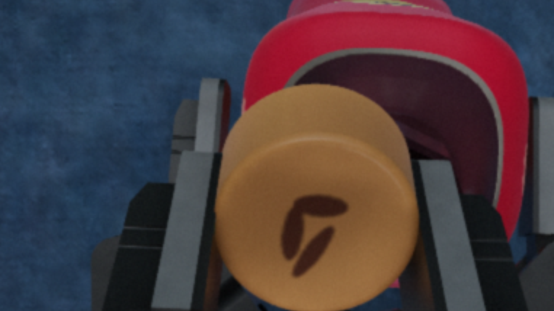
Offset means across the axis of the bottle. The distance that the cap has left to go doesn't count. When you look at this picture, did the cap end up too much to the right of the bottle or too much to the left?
left

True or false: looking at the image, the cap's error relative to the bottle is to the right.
False

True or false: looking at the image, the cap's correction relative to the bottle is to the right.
True

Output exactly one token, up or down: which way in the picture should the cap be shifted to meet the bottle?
down

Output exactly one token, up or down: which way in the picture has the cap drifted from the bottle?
up

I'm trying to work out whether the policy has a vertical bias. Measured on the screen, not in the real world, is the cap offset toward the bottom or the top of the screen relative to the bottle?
Top

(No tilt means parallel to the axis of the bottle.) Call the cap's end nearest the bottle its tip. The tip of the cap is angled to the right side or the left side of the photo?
It is angled to the left side.

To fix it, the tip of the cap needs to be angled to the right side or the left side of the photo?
It needs to be angled to the right side.

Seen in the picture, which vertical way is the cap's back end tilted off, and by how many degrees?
Down, 16°

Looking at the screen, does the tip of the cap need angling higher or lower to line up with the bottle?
Lower

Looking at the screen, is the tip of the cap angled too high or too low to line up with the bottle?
Too high
